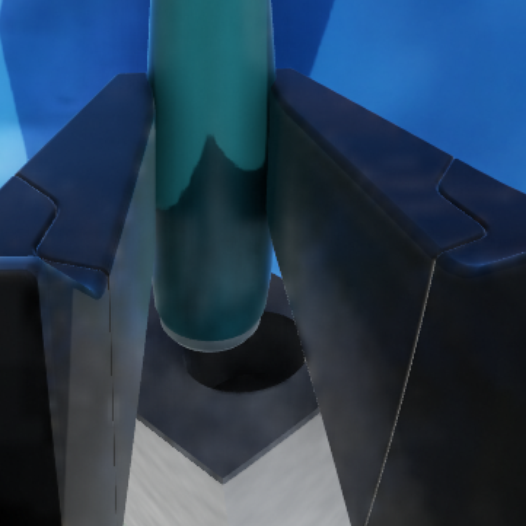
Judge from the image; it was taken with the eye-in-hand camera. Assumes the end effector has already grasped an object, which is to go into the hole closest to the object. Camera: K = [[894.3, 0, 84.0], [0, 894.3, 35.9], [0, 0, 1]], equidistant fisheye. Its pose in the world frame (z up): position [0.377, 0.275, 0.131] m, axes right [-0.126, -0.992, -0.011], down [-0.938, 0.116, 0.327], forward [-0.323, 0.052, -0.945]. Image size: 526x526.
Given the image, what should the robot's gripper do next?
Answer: Swing the object's rear end 7° left, pivoting on its leading end. Shift the object 5 mm right and 2 mm toward the camera. Then guide it straight in.

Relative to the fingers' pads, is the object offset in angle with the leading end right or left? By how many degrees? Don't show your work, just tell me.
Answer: Right, 1°

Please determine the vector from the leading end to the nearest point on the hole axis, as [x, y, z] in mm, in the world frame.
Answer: [0.3, -4.4, 2.3]

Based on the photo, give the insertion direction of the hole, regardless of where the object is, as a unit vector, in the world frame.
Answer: [-1.00, -0.06, 0.00]

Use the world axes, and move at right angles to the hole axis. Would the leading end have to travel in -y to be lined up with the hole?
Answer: Yes

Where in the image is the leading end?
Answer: (209, 328)

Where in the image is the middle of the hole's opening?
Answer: (246, 349)

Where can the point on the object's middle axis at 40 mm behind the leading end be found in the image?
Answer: (211, 57)

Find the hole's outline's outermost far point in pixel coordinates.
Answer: (240, 311)

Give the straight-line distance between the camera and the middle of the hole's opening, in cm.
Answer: 12.5 cm

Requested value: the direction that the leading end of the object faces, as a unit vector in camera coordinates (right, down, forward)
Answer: [0.06, 0.94, 0.34]

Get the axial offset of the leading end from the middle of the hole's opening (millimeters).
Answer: 3 mm

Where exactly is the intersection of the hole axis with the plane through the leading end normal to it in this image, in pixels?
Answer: (244, 333)

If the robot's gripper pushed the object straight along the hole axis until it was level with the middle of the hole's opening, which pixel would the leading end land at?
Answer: (212, 344)
